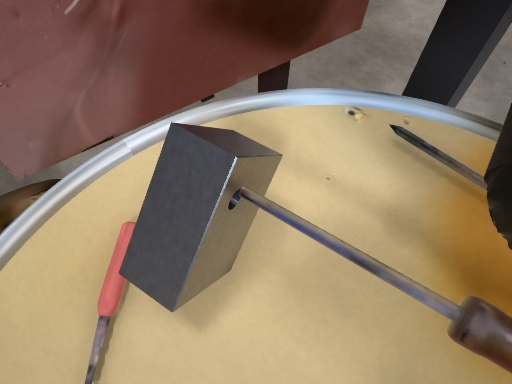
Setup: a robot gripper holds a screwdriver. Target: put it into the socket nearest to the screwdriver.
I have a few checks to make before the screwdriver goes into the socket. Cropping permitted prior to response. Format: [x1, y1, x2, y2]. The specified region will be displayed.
[210, 130, 310, 230]
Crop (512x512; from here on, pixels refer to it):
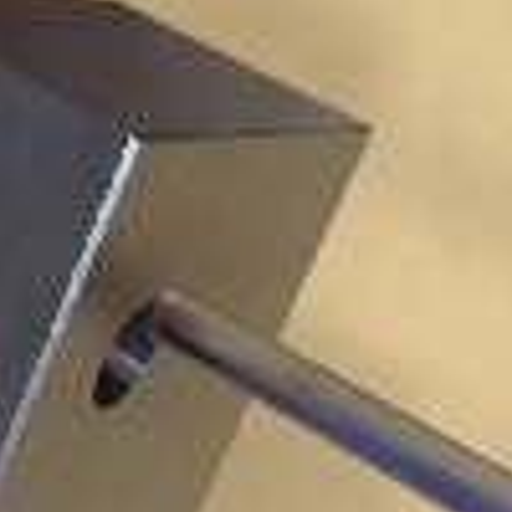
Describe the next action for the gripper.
Move the screwdriver 4 mm down in the image and 3 mm away from the camera. Then push it straight in.
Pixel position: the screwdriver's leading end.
[164, 312]
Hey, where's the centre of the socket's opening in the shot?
[130, 354]
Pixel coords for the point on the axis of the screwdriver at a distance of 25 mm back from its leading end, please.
[488, 497]
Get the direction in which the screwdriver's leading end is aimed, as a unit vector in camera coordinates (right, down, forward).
[-0.83, -0.47, 0.29]
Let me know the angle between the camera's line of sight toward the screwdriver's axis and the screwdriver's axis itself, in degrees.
71°
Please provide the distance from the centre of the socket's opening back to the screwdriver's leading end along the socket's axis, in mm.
2 mm
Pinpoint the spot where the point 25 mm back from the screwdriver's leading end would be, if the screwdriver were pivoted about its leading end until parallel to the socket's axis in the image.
[490, 493]
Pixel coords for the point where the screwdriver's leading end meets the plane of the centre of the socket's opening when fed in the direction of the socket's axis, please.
[144, 300]
